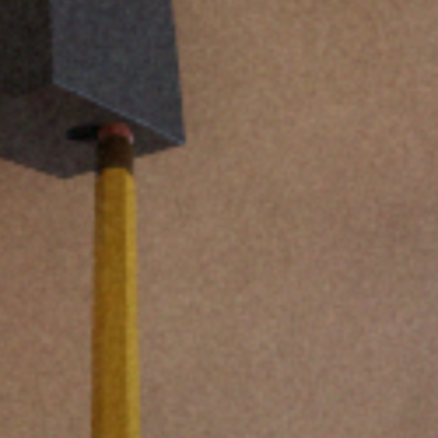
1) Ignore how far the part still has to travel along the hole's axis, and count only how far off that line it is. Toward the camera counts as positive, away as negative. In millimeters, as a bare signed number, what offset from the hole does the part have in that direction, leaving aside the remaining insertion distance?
9.3
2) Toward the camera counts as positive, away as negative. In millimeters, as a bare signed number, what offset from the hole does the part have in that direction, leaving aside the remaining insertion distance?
9.3
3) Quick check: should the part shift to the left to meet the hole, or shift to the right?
It should shift to the left.
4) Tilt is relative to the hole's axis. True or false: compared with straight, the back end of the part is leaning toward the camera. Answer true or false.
true
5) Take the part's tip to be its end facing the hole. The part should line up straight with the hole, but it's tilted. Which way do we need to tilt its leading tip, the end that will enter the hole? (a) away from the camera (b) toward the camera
b
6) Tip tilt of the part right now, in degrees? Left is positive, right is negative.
-3°
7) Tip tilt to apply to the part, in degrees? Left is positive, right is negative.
+3°
